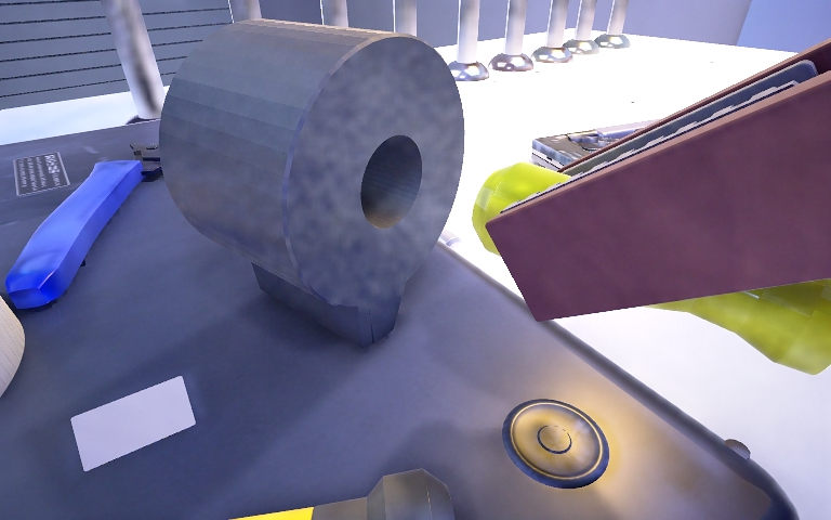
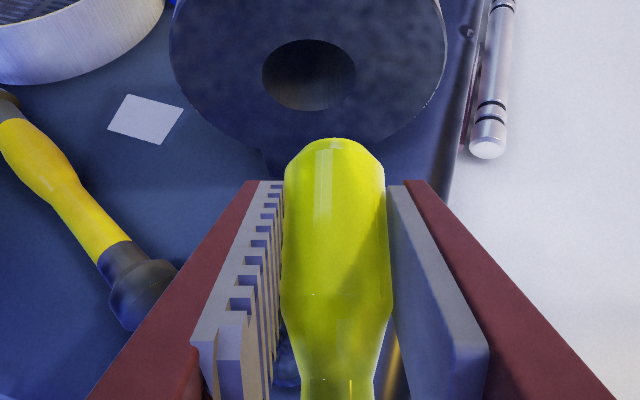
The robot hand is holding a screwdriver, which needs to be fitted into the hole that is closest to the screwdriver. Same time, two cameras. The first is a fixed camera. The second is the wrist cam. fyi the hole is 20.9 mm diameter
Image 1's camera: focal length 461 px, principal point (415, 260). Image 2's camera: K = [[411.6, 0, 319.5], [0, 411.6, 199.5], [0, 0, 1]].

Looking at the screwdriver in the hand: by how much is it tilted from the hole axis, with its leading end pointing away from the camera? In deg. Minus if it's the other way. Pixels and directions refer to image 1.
-1

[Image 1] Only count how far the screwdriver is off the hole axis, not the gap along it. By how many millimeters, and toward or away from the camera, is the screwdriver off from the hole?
4.0 mm away from the camera.

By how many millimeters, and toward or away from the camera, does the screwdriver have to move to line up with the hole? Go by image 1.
4.0 mm toward the camera.

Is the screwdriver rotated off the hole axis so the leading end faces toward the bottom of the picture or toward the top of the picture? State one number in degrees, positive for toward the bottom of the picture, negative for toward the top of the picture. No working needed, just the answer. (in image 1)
-3

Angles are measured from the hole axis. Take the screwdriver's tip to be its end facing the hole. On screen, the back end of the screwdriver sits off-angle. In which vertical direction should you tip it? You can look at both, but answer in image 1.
Up

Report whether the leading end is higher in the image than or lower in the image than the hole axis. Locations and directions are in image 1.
Higher

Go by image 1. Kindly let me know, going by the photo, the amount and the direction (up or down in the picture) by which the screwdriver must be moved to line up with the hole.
Down, 2.3 mm
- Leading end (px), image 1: (488, 201)
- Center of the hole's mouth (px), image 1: (393, 183)
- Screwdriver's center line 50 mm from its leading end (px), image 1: (775, 309)
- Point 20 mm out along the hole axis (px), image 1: (471, 208)
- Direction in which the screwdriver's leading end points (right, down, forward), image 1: [-0.78, -0.39, 0.48]
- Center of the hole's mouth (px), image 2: (309, 78)
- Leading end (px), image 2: (333, 156)
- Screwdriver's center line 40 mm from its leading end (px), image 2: (338, 380)
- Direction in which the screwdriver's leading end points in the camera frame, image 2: [0.00, -0.90, 0.44]
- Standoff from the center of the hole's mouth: 21.3 mm
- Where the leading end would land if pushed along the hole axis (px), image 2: (330, 78)
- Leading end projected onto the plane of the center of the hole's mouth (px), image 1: (406, 176)
